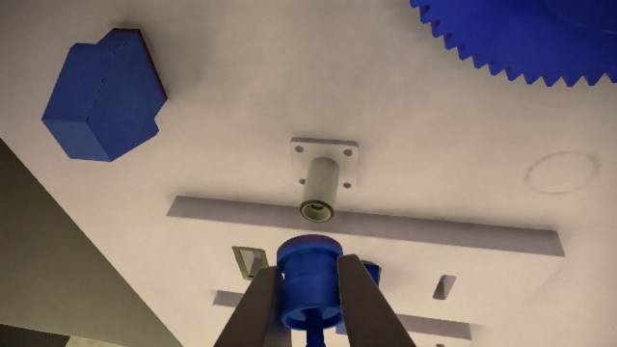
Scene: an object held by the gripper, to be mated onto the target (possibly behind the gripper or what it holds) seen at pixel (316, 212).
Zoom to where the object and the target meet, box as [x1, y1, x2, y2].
[190, 147, 390, 347]
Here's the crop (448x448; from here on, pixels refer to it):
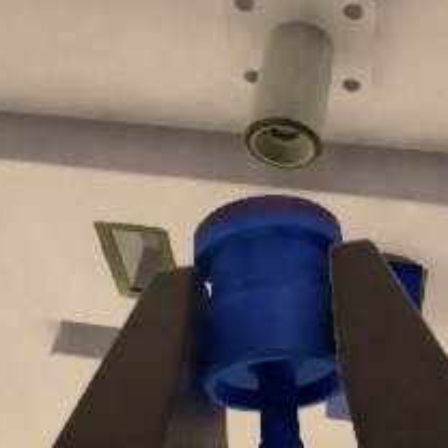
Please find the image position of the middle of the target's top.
(282, 147)
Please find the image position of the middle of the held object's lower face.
(267, 231)
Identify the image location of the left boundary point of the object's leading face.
(193, 232)
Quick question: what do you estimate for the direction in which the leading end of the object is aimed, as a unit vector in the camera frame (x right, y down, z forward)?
[-0.06, -0.75, 0.66]
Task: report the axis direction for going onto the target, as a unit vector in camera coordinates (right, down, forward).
[0.16, -0.72, 0.67]
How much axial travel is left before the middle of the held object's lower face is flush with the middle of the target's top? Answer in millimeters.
10.1 mm
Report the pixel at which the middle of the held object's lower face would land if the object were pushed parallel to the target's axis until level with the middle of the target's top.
(281, 150)
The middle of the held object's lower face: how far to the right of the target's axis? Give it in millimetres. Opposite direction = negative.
0.0
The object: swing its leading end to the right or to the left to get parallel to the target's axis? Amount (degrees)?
Right, 13°
